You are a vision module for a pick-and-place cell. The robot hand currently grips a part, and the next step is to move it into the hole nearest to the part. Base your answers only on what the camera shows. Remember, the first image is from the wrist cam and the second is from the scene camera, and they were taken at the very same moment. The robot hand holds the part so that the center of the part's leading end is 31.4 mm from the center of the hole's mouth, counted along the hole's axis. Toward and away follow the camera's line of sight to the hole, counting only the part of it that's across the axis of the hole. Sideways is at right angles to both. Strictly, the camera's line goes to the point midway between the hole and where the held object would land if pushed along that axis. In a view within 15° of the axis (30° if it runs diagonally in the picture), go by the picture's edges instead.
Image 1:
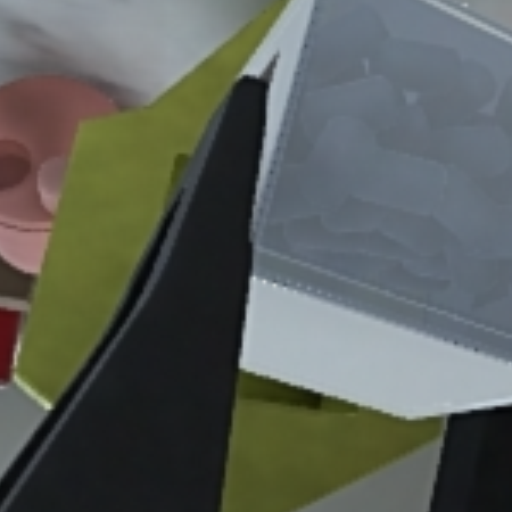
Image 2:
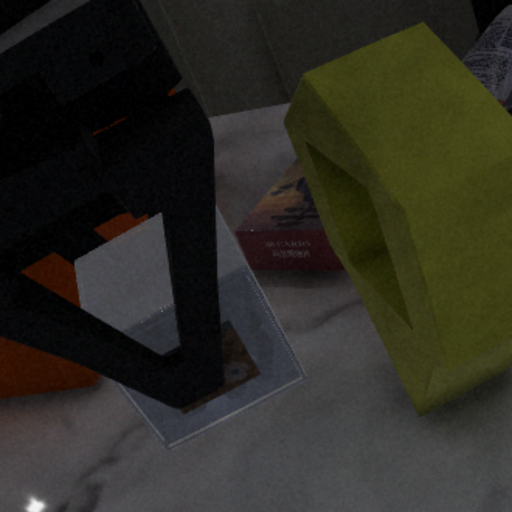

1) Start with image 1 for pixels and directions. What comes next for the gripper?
Swing the part's back end 5 deg nearer to the camera, pivoting on its leading end. Roll it 6 deg anticlockwise, as seen from its back end. Then slide it straight in.

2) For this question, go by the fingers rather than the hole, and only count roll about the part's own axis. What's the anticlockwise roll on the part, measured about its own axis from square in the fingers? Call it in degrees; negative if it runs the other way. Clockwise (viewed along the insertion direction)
-4
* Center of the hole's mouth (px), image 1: (265, 282)
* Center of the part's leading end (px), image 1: (316, 252)
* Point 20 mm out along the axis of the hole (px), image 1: (296, 264)
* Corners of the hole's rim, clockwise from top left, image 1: (175, 152), (381, 202), (357, 416), (126, 380)
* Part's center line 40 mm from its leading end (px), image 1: (446, 167)
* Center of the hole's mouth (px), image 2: (357, 231)
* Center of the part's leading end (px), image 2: (257, 281)
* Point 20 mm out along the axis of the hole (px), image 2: (294, 263)
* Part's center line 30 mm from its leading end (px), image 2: (160, 332)
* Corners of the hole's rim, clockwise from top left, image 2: (304, 140), (368, 188), (413, 330), (349, 263)
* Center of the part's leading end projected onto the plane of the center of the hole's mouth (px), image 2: (358, 231)
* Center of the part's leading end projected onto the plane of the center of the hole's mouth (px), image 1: (264, 283)
